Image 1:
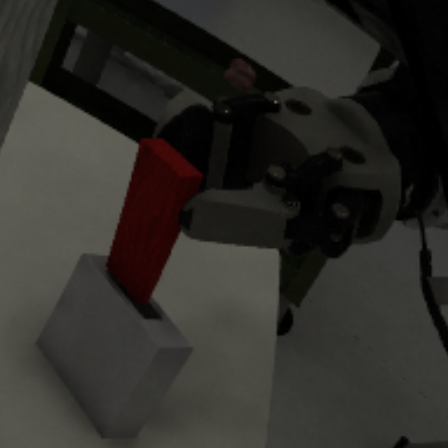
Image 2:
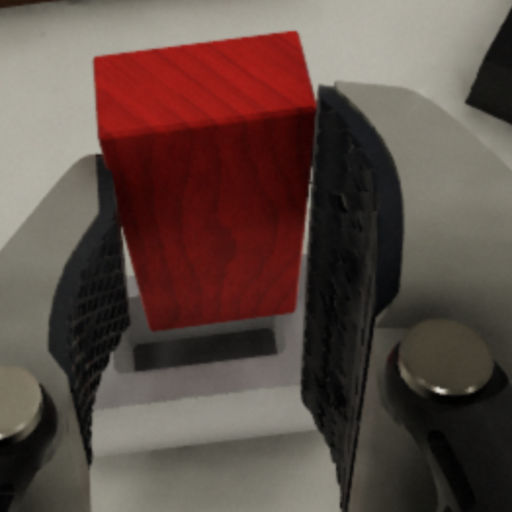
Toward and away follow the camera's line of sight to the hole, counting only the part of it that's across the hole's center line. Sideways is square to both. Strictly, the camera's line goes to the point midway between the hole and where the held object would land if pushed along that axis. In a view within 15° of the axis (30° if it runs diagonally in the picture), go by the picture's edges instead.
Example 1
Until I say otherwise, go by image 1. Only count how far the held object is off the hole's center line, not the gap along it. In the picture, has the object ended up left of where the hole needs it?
Yes
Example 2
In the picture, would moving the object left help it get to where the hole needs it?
No
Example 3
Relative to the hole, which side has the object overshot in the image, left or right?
Left
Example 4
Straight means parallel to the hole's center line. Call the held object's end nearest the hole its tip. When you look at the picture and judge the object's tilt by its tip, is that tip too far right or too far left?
The tip is too far right.
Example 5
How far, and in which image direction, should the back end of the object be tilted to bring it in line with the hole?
7° to the right
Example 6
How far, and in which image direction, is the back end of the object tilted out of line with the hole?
7° to the left
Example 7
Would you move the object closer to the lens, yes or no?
Yes
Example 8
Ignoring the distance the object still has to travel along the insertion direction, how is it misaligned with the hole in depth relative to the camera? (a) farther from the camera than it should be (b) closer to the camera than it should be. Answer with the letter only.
a
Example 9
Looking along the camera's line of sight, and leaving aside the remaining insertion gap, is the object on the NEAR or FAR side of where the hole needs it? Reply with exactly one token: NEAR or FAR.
FAR
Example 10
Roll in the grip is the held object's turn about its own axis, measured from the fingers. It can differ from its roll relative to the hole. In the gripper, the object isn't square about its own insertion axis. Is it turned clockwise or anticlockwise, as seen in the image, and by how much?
anticlockwise, 6°
